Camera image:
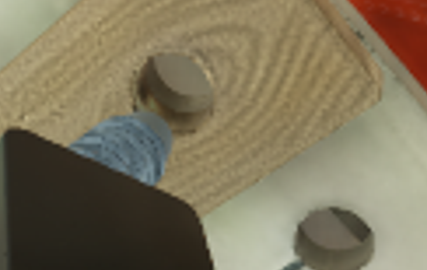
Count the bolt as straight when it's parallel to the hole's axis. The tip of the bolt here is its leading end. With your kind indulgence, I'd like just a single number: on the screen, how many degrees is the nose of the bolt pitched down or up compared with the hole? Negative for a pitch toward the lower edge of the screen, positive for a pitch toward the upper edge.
-5°
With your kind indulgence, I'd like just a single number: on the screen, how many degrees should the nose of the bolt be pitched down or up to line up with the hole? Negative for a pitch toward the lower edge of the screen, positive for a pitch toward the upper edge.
+5°
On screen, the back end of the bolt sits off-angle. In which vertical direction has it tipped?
Up
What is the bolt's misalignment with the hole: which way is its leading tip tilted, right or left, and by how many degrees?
Right, 5 degrees
